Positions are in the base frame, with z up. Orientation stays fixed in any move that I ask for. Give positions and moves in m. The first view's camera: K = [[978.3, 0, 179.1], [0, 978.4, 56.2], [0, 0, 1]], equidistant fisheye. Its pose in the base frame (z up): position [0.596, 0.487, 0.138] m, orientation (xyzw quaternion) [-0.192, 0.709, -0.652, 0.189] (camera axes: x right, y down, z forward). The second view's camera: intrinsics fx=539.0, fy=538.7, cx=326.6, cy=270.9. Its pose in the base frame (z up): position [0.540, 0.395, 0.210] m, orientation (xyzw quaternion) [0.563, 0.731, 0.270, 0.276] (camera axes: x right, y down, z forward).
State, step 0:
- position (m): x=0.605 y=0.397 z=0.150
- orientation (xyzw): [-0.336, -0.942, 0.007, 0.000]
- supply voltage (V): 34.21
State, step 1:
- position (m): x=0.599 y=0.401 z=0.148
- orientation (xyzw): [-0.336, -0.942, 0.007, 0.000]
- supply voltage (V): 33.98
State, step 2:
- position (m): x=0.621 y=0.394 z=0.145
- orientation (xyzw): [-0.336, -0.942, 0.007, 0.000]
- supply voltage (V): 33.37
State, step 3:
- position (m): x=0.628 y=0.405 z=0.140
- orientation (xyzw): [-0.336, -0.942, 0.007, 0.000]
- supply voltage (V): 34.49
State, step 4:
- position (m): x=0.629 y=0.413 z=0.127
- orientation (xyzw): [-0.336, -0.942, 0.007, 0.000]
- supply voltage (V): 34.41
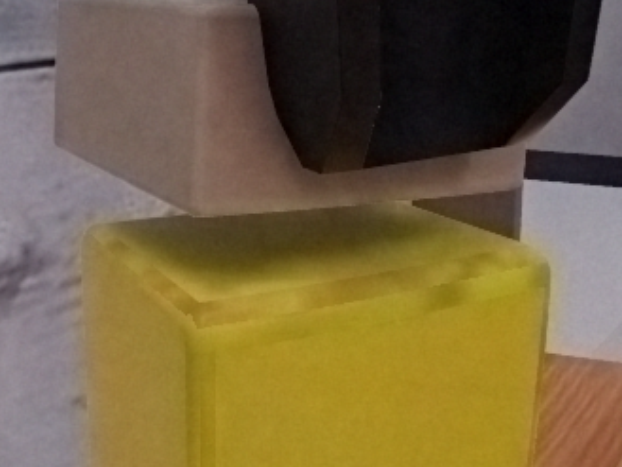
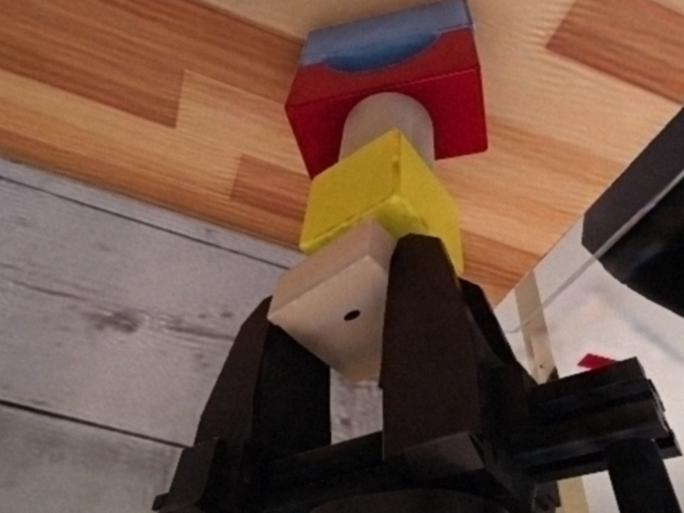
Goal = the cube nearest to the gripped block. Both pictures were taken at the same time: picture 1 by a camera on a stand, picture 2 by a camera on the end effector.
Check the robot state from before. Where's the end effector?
x=0.629 y=0.413 z=0.127
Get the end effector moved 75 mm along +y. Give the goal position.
x=0.629 y=0.488 z=0.127
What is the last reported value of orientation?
[-0.336, -0.942, 0.007, 0.000]
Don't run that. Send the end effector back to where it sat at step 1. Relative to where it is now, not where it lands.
x=-0.030 y=-0.012 z=0.021
